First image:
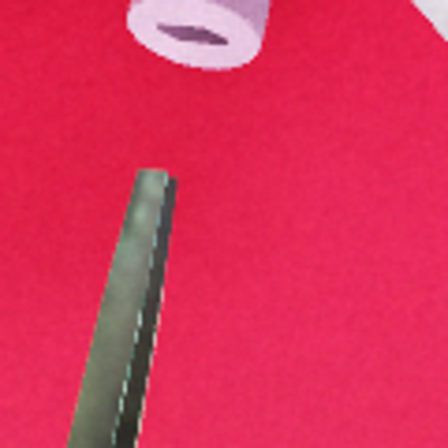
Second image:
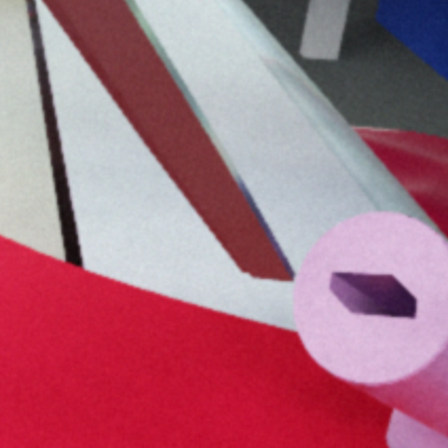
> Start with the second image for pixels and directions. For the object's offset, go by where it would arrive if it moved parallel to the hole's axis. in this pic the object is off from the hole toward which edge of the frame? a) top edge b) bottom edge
b

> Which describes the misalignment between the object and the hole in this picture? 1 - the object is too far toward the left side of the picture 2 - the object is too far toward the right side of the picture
1

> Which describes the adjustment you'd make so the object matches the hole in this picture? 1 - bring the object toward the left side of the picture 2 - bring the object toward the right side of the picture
2

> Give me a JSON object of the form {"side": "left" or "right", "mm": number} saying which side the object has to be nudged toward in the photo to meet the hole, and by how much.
{"side": "right", "mm": 3}

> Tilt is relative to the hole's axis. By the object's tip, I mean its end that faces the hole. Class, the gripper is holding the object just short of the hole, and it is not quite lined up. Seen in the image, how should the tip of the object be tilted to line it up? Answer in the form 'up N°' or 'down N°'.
up 9.9°

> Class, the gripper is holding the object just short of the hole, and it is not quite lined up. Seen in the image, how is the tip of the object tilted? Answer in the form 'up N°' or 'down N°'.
down 9.9°

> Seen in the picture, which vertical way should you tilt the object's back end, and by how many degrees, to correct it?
Down, 9.9°

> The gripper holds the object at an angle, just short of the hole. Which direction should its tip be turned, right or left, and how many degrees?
Right, 9.8 degrees
